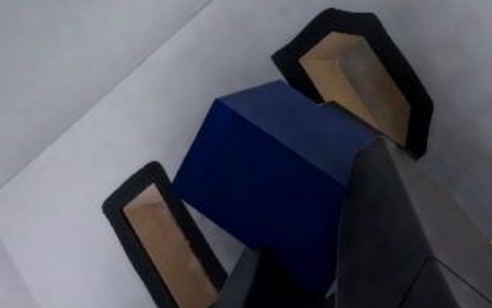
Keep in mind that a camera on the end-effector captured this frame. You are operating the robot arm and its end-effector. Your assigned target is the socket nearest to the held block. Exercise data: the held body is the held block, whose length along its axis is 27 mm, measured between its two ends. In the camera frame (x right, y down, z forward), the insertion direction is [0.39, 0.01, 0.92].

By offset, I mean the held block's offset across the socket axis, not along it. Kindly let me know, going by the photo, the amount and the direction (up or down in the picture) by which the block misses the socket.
Down, 8 mm
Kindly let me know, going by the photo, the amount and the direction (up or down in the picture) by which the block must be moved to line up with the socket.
Up, 8 mm
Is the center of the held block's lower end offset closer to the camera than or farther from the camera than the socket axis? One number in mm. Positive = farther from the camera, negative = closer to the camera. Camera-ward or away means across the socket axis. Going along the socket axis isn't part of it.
-1
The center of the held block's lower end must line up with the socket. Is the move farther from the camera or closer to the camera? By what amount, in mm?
farther, 1 mm
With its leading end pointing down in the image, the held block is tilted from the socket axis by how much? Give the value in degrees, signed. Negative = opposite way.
-7
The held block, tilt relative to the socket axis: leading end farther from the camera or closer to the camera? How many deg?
farther, 4°
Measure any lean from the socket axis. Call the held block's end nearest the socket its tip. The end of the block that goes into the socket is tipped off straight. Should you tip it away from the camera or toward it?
toward
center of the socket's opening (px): [358, 93]
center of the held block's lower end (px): [359, 153]
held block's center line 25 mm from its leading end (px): [275, 195]
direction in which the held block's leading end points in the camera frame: [0.32, -0.10, 0.94]
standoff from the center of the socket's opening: 4 mm
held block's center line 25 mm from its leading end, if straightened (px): [258, 168]
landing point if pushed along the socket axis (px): [371, 151]
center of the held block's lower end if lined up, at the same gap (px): [347, 94]
